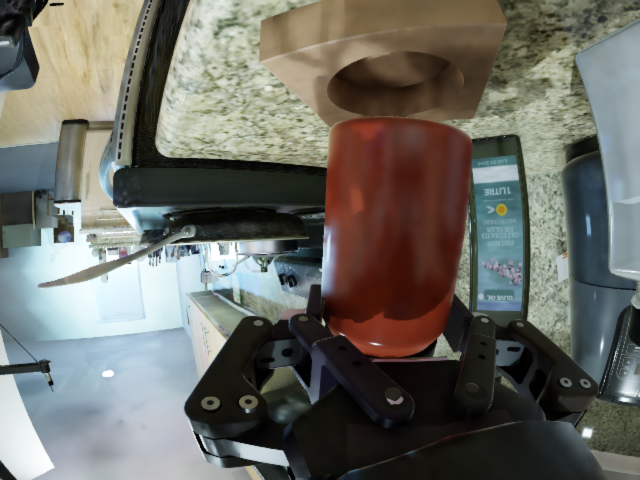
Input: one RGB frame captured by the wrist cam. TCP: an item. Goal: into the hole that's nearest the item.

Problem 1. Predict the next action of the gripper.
Tilt the item's tail end 9.0° right and 10.1° towards the camera, pivoting on its leading end. Shift the item 0.0015 m away from the camera. Then guide it straight in.
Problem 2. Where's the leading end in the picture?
(400, 129)
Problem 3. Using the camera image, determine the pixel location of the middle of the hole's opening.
(396, 90)
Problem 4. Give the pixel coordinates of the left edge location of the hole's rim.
(329, 99)
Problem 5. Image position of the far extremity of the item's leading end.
(403, 138)
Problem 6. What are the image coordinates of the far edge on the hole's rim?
(399, 115)
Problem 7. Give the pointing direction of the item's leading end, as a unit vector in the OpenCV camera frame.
[0.04, -0.97, -0.23]
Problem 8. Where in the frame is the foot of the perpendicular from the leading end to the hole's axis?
(401, 130)
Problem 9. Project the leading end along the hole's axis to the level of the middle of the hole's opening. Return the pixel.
(395, 89)
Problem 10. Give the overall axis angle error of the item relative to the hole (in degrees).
13.5
